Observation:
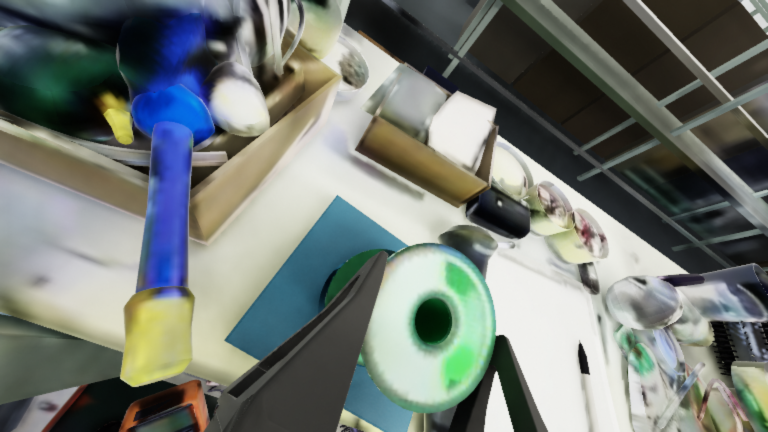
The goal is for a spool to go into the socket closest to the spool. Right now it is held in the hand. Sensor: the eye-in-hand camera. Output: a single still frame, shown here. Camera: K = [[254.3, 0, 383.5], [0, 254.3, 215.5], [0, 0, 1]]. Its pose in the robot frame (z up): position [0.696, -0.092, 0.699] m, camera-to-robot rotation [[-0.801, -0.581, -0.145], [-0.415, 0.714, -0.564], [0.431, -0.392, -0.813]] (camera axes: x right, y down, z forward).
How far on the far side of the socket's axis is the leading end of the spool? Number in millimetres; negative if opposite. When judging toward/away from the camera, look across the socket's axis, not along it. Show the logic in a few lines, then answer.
Leading end at (379, 304), socket at (370, 307)
Gap along the axis ≈ 16.0 mm
Pushed straight in, it lands at (371, 306)
Its miss has a component of 0.9 px away from the camera
Scale that way ≈ 1.19 px/mm
Offset = 0.9 / 1.19 = 0.8 mm
Final answer: 0.8

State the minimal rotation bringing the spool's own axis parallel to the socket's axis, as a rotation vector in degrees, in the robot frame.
[12, 3, 0]

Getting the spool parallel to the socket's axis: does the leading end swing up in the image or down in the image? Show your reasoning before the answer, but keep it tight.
Leading end at (379, 304)
50 mm back along its center line: (412, 314)
If it were straight, that would be at (416, 294)
The difference has a component of 18.0 px down in the image
At about 1.9 px/mm, that's 18.0 / 1.9 = 9.5 mm
Its rear end leans asin(9.5 / 50) = 11° that way, so its leading end points up in the image
Final answer: down

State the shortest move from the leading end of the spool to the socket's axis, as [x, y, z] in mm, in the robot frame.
[0.5, 0.5, 0.0]

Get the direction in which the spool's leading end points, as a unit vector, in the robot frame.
[0.05, -0.21, -0.98]

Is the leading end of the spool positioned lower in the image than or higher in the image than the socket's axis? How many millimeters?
higher, 0.1 mm

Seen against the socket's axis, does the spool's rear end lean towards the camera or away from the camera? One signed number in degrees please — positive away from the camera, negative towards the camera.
-6

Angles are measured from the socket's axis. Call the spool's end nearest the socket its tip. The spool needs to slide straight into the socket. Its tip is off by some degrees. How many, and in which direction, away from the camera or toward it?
6 degrees, away from the camera.

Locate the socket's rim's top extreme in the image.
(359, 256)

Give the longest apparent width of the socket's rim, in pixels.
111 px

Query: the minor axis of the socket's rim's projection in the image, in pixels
97 px

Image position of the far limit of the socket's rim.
(412, 296)

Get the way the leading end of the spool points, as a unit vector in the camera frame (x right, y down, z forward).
[-0.38, 0.20, 0.90]

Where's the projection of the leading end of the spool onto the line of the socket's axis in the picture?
(379, 304)
